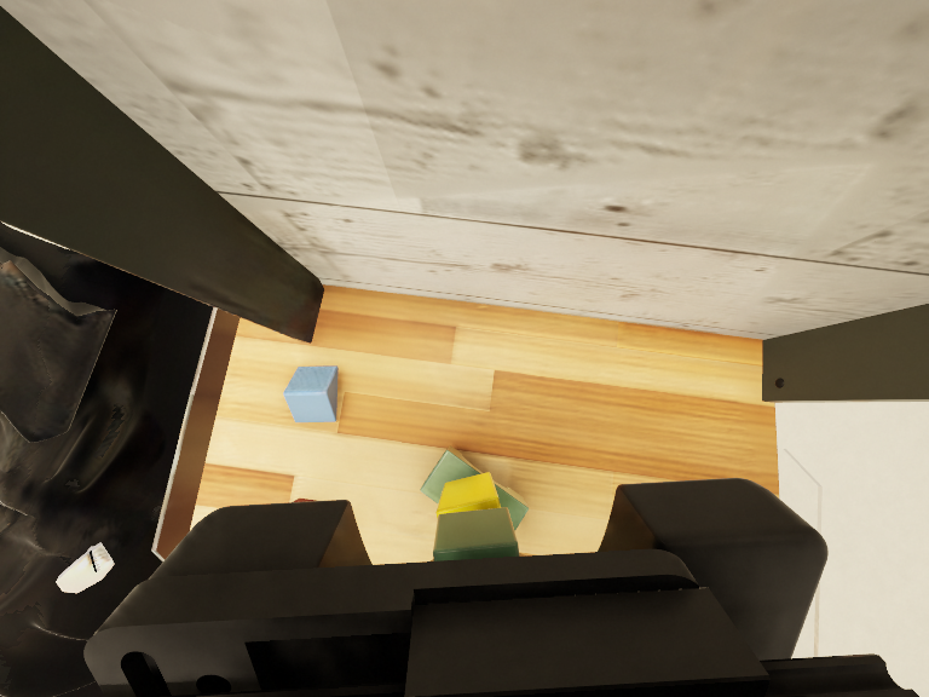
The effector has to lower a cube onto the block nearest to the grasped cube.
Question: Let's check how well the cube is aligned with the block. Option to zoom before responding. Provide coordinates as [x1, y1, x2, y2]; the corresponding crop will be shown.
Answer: [400, 470, 550, 620]
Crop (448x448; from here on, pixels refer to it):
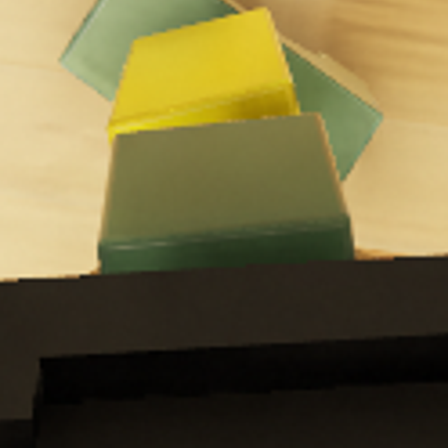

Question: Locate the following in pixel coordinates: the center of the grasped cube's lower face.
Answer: [226, 223]

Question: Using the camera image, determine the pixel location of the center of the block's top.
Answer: [220, 201]

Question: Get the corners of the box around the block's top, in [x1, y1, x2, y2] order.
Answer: [103, 78, 339, 328]

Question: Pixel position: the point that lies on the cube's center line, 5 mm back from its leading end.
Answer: [227, 242]

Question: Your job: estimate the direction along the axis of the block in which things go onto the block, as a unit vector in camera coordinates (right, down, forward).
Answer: [0.01, 0.15, 0.99]

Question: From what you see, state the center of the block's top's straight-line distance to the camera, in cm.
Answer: 18.0 cm

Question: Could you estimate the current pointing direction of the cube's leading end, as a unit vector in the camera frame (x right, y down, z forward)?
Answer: [-0.01, 0.01, 1.00]

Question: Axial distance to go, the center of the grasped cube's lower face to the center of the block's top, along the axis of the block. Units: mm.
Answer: 7.7 mm

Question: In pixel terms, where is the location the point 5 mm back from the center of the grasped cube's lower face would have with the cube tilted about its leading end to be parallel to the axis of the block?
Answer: [227, 237]

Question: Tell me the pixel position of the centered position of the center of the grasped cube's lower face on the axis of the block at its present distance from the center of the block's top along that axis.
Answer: [221, 221]

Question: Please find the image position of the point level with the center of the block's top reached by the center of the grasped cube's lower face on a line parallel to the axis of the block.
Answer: [225, 203]

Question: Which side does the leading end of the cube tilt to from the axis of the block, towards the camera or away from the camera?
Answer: towards

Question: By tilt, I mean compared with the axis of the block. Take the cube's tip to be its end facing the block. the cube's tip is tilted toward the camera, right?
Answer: yes

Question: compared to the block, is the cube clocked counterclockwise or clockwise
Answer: clockwise

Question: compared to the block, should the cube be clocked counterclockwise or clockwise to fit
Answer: counterclockwise

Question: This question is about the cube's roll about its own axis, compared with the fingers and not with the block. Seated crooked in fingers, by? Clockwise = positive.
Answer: -3°

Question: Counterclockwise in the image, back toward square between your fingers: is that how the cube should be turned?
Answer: No
